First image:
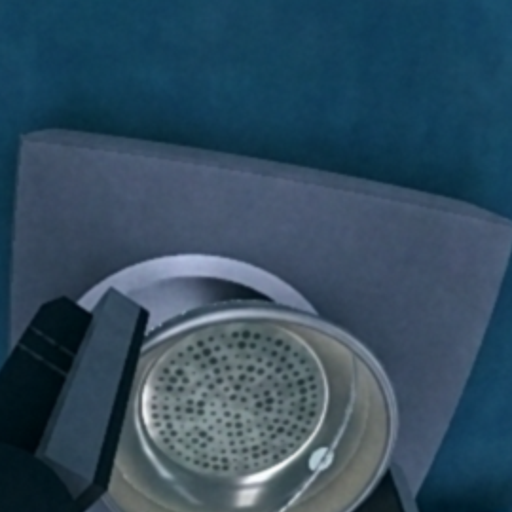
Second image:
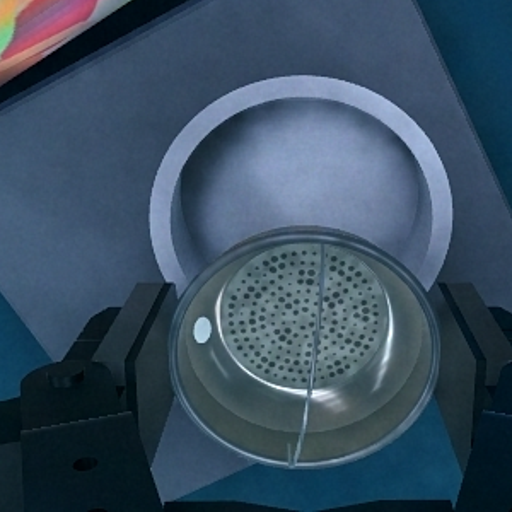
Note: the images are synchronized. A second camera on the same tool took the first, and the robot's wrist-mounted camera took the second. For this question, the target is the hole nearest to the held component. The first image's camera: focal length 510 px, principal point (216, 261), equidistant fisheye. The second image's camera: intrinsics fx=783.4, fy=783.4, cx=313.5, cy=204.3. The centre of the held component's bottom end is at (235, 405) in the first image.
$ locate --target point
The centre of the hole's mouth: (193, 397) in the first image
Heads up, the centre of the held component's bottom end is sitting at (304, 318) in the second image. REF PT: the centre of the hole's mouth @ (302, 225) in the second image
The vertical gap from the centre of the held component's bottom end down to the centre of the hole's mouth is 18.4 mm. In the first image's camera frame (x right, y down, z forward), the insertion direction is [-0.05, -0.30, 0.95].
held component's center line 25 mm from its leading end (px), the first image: (253, 500)
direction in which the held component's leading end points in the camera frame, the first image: [-0.07, -0.30, 0.95]
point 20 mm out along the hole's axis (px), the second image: (304, 265)
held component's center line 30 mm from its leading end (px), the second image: (306, 408)
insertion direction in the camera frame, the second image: [-0.04, -0.36, 0.93]
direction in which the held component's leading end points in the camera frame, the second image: [-0.02, -0.37, 0.93]
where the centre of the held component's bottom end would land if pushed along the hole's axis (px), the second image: (301, 277)
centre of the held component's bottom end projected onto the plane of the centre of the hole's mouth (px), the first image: (228, 358)

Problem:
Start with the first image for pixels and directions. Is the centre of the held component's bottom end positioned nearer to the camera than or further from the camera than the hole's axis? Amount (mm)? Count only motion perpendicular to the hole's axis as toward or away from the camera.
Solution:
nearer, 9.5 mm

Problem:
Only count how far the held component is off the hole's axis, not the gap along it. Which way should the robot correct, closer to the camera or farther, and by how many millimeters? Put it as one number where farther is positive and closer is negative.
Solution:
+9.5 mm

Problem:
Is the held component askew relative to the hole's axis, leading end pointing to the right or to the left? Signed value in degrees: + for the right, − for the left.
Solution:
-1.1

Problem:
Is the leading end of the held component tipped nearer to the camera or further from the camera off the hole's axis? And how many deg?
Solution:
nearer, 0.1 degrees

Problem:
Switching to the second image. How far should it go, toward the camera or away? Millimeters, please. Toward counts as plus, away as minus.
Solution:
+12.6 mm

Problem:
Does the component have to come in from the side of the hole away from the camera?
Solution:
Yes
